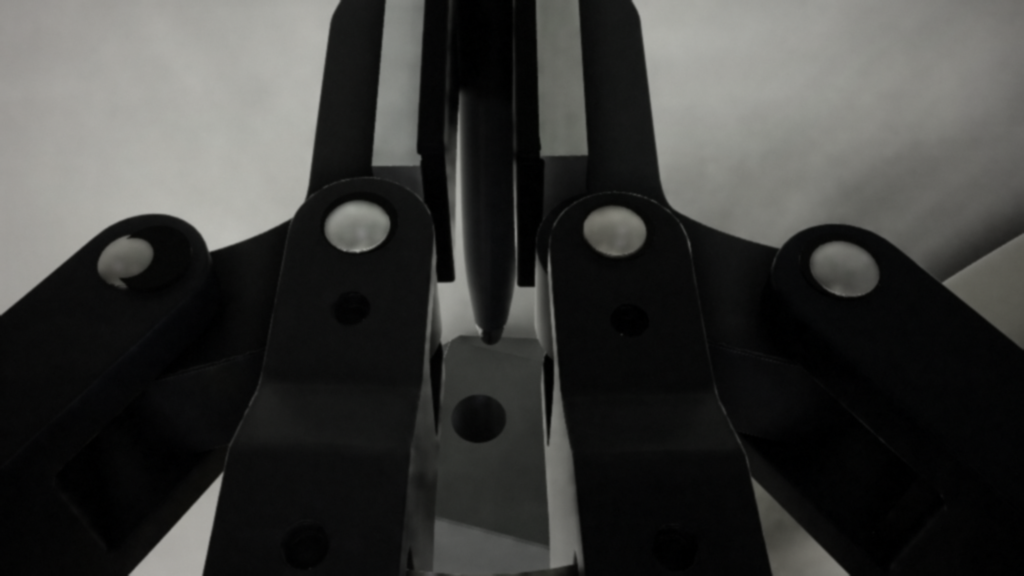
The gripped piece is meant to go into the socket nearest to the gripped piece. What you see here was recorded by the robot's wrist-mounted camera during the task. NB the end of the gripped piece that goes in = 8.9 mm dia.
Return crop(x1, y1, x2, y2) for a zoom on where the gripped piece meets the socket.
crop(330, 270, 630, 570)
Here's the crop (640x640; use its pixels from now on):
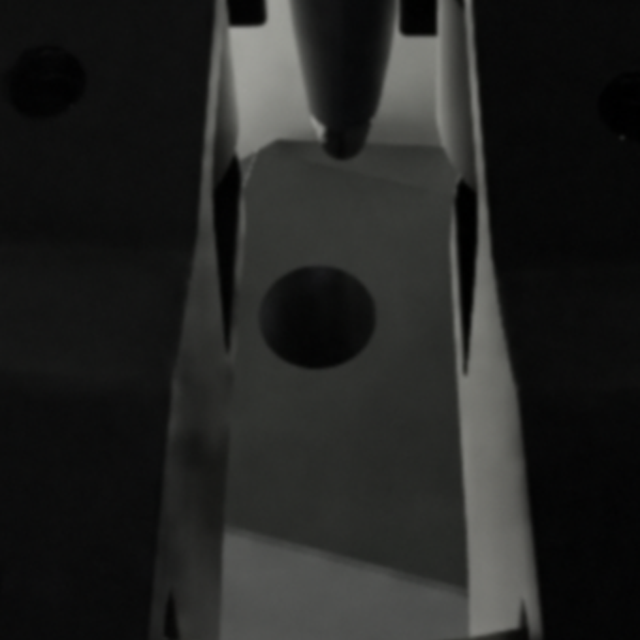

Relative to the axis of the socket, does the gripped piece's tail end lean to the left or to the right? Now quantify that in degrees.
Right, 1°

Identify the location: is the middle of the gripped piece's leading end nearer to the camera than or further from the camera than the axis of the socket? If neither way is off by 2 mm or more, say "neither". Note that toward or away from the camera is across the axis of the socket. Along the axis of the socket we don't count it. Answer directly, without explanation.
Further

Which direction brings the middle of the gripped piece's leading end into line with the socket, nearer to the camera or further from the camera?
Nearer

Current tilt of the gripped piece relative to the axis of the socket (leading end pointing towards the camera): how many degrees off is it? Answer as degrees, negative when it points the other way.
-1

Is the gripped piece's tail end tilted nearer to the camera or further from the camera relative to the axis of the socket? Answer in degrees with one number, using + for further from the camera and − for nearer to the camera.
-1

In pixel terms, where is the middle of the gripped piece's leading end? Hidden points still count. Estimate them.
(342, 145)

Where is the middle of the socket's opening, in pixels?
(317, 316)

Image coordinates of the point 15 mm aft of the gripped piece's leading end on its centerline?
(343, 39)

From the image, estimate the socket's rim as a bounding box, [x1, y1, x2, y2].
[259, 266, 376, 368]

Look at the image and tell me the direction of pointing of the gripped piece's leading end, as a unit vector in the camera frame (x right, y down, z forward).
[-0.02, 0.58, 0.82]

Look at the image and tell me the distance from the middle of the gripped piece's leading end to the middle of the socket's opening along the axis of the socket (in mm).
21.0 mm

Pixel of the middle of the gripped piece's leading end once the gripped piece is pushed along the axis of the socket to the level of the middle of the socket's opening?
(343, 275)
